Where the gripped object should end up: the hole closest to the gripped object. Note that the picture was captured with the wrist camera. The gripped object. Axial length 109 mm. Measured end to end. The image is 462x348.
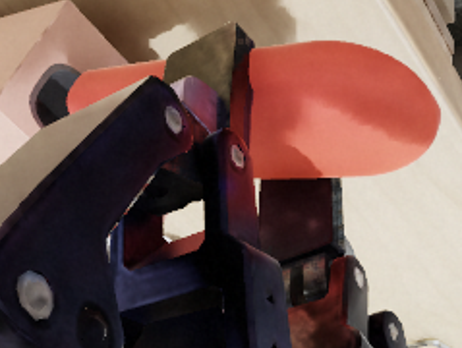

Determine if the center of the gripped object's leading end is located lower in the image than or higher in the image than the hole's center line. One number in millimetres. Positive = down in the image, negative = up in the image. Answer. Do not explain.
-0.6
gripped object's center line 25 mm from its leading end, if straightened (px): (169, 123)
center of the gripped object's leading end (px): (116, 124)
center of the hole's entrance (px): (89, 127)
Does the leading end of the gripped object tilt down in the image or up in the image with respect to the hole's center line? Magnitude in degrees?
0°
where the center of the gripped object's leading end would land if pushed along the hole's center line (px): (93, 125)
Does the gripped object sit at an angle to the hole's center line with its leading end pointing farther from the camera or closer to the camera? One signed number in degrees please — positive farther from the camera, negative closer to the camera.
0
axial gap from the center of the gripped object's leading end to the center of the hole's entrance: 12.6 mm
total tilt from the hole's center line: 1°
